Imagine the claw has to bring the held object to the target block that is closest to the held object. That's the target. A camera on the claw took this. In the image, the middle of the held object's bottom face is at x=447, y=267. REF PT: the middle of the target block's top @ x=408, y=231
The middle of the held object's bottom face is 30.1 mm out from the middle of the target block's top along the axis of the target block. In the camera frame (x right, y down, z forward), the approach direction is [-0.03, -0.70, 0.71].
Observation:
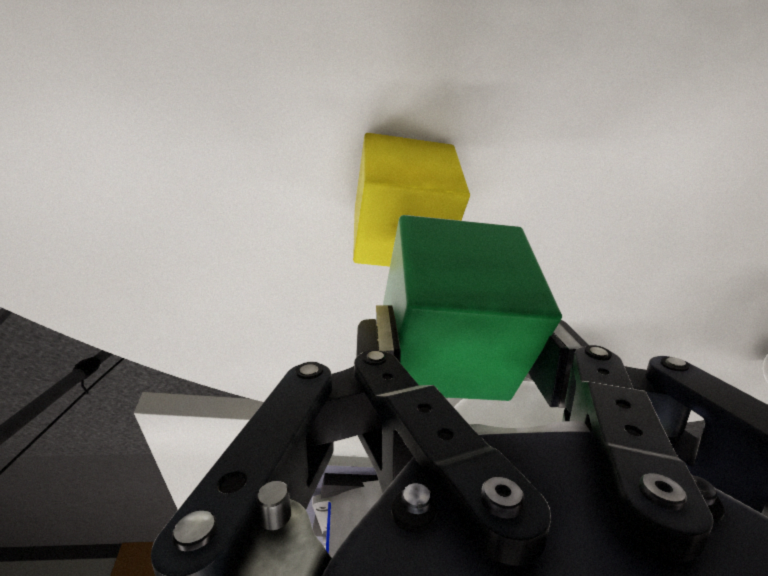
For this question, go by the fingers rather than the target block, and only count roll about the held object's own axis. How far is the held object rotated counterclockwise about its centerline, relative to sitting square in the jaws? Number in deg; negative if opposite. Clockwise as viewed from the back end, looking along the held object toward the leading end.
-7
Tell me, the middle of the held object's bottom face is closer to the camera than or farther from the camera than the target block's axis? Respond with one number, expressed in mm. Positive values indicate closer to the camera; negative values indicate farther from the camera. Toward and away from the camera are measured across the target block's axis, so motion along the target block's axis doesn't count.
1
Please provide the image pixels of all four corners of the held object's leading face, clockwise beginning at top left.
x=399, y=212, x=523, y=225, x=486, y=310, x=382, y=302
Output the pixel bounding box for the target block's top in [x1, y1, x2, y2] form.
[352, 180, 472, 273]
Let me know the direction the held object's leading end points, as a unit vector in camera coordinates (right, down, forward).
[-0.03, -0.69, 0.73]
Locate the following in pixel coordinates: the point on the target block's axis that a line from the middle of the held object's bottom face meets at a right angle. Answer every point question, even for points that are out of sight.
x=413, y=273
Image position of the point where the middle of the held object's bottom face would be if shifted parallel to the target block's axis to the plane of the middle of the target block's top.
x=438, y=225
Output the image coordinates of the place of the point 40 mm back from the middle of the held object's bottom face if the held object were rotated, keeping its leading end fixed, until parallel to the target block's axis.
x=462, y=340
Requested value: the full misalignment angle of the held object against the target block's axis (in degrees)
1°
